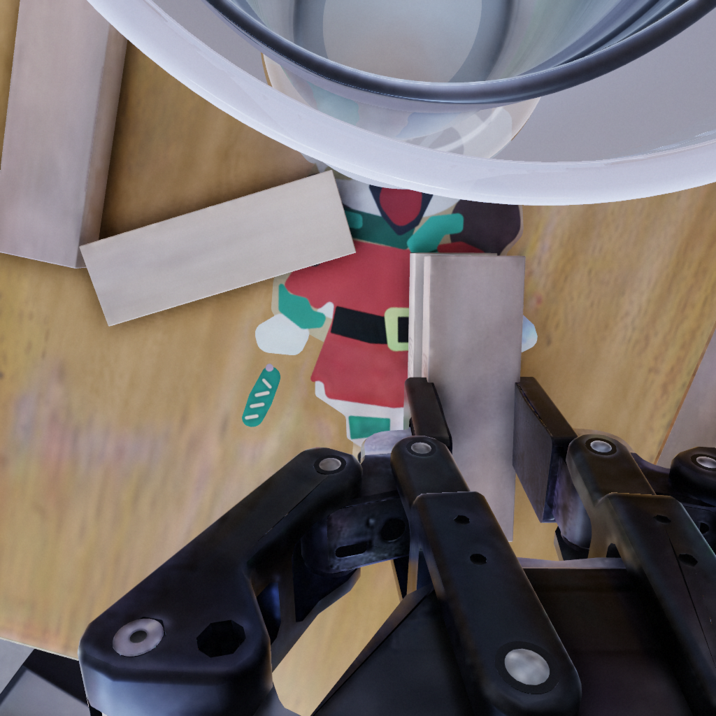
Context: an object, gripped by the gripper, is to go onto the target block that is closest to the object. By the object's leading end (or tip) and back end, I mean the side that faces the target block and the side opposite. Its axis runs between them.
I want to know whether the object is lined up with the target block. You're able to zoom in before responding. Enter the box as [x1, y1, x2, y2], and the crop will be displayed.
[210, 160, 620, 570]
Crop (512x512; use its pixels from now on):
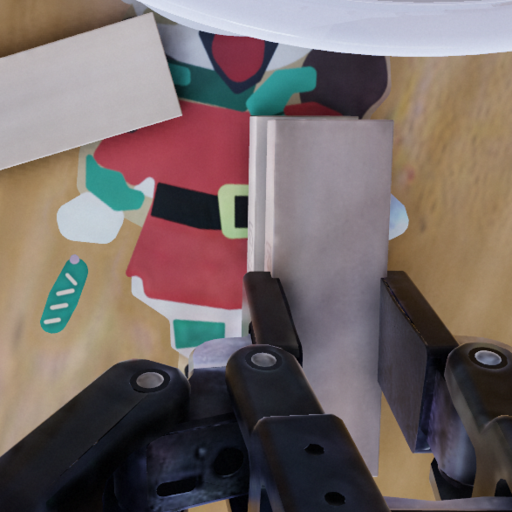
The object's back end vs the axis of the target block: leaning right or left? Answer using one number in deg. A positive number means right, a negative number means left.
-0.8
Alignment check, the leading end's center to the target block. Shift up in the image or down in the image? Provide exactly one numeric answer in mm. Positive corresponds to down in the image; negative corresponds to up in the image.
-1
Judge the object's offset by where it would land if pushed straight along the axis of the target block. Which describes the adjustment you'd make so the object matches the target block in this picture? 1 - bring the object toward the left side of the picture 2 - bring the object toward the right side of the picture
1
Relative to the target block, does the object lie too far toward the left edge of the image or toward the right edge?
It lies too far toward the right edge.
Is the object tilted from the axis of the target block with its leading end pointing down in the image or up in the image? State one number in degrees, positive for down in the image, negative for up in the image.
1.1
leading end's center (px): [316, 290]
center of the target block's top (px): [302, 275]
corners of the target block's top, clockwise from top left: [255, 114], [361, 114], [347, 424], [248, 425]
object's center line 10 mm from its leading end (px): [325, 300]
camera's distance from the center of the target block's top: 18.8 cm
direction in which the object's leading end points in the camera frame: [-0.01, -0.15, 0.99]
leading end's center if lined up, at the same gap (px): [311, 285]
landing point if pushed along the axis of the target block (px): [307, 279]
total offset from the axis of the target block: 2 mm
